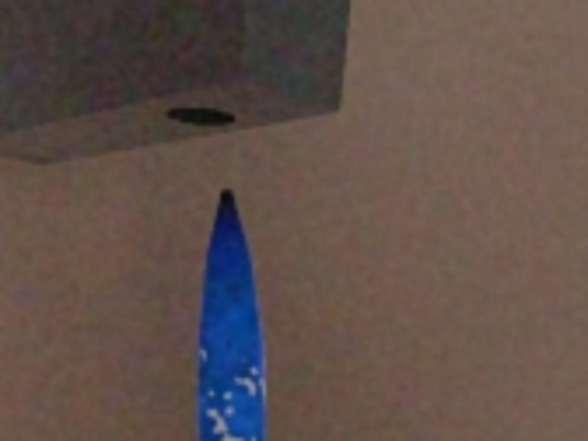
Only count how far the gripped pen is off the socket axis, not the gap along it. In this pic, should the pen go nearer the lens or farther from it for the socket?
Nearer

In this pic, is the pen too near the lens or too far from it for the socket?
Too far

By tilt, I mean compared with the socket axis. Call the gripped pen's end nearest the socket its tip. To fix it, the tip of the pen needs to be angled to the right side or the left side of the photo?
It needs to be angled to the right side.

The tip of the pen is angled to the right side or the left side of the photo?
It is angled to the left side.

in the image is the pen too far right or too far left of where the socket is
too far right

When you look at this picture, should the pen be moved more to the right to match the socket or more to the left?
left

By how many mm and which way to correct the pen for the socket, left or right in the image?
4.5 mm left
